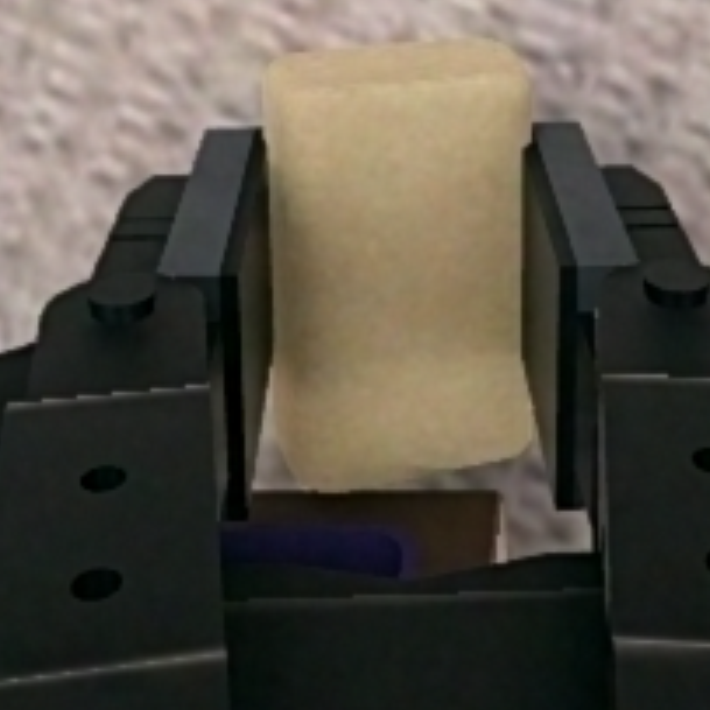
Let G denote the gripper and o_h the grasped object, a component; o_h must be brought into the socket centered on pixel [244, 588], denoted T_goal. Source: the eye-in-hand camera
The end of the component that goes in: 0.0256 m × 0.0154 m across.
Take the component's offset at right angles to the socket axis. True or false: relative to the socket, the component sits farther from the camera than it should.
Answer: True

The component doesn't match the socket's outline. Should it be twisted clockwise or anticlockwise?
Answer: clockwise

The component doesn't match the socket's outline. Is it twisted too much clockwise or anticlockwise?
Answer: anticlockwise

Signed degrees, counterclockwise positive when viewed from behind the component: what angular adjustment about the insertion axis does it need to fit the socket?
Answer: -23

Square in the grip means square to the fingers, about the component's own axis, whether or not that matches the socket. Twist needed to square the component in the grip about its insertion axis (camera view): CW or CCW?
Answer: CW

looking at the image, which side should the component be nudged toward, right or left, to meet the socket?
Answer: left

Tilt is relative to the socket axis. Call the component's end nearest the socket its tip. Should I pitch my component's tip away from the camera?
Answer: No.

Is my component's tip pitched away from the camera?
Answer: Yes.

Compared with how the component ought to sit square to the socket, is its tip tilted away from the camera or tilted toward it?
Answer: Away from the camera

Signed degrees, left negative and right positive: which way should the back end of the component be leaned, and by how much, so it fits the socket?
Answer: -3°

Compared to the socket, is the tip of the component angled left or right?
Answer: Left.

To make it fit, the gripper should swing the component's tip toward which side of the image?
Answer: Right
